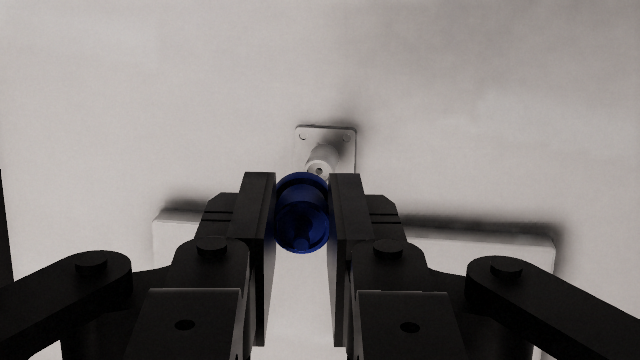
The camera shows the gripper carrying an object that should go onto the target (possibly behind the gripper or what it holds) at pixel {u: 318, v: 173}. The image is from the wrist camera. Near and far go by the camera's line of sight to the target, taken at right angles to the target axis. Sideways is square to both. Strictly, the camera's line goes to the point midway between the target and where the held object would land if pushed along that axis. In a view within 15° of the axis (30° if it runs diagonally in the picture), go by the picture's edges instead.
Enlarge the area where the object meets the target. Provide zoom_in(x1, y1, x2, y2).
zoom_in(250, 110, 410, 270)
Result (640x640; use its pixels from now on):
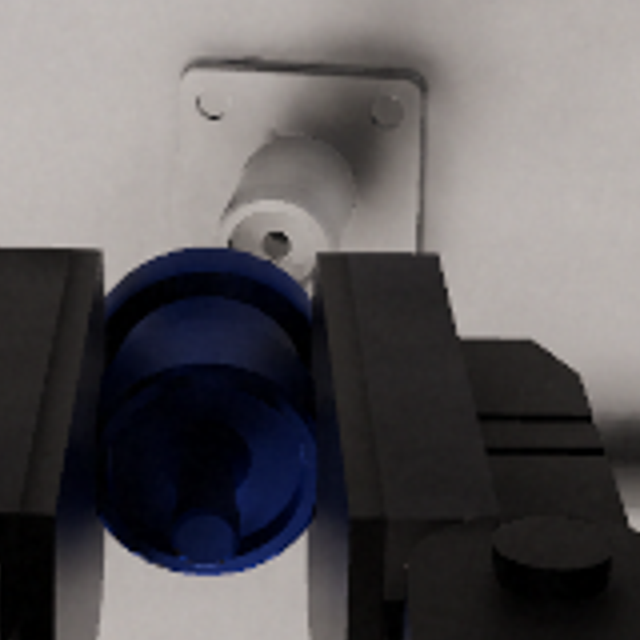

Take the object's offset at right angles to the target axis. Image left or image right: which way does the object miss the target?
Image left

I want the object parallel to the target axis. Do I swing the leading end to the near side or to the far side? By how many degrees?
3 degrees to the far side

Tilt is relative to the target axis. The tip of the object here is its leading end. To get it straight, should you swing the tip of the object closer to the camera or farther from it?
farther

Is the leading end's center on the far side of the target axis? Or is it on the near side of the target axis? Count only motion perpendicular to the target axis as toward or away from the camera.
near side

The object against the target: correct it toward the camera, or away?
away

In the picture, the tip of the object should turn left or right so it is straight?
right

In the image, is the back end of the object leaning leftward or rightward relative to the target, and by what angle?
Rightward, 10°
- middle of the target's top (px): (272, 255)
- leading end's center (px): (208, 354)
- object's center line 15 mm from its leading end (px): (206, 478)
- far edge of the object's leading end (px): (165, 454)
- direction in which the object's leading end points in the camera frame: [-0.02, -0.42, 0.91]
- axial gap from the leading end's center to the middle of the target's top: 25 mm
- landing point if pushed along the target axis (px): (262, 226)
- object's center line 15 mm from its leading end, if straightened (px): (167, 448)
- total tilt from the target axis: 10 degrees
